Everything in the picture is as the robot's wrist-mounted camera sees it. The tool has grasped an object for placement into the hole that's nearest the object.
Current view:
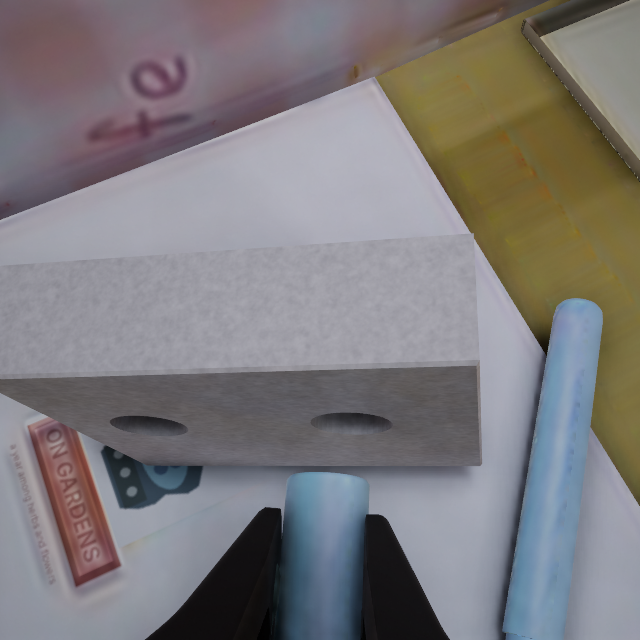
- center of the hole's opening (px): (351, 424)
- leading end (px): (328, 479)
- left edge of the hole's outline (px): (310, 422)
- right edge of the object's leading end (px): (369, 482)
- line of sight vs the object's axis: 79.7 degrees
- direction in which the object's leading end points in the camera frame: [0.06, -0.92, 0.39]
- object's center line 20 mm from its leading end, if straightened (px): (322, 609)
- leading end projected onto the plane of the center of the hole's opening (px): (331, 414)

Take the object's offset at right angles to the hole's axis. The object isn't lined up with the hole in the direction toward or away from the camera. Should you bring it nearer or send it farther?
Farther

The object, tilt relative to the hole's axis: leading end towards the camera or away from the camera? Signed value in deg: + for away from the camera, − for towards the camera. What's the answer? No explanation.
-0.4

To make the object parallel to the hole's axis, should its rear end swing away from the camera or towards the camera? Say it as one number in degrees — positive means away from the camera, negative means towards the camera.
-0.4

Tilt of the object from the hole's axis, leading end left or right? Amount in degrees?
right, 1.0 degrees

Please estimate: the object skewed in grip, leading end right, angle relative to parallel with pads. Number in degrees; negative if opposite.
0.0
